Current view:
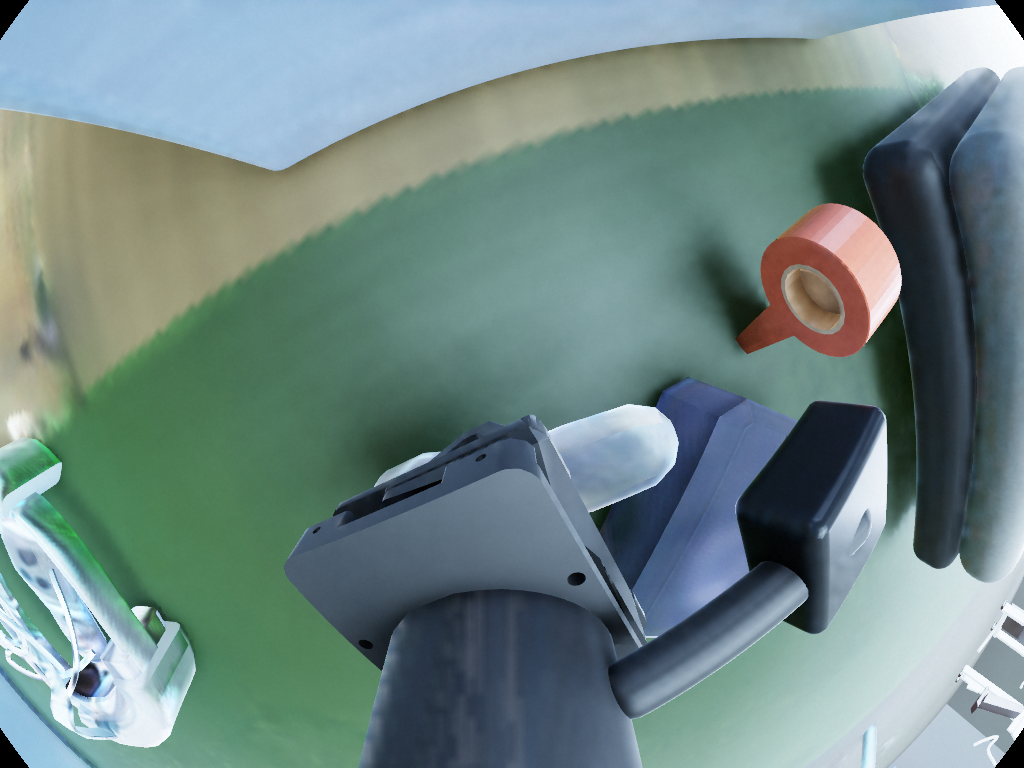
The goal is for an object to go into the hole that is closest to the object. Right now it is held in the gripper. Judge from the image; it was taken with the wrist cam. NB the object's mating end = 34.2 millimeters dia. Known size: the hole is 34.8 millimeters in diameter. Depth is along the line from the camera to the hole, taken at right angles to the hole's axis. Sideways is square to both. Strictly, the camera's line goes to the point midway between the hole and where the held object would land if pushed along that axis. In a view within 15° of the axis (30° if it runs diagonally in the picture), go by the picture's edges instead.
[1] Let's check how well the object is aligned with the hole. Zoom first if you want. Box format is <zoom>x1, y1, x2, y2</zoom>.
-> <zoom>510, 160, 940, 590</zoom>
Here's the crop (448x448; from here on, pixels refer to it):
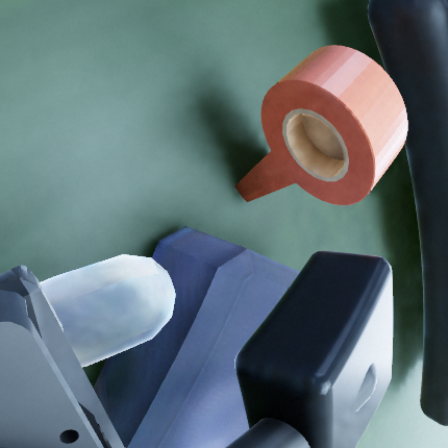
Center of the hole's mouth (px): (314,146)
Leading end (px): (170,283)
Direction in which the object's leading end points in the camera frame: [0.91, -0.35, -0.20]
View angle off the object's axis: 84 degrees
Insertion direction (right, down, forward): [0.80, -0.60, 0.03]
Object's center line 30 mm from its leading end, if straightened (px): (110,332)
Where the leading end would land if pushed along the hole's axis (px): (320,142)

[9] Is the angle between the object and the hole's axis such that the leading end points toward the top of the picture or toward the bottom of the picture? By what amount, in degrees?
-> Down, 19 degrees

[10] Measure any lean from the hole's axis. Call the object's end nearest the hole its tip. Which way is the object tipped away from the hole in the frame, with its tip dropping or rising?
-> dropping

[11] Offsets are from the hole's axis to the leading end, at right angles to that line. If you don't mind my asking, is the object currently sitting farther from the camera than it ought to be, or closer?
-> closer

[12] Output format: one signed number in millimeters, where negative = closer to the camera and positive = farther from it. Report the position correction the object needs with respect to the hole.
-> 5.0

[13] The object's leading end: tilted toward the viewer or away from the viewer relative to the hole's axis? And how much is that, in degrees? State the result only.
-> Toward, 8 degrees

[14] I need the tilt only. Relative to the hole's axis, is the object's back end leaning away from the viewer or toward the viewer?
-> Away
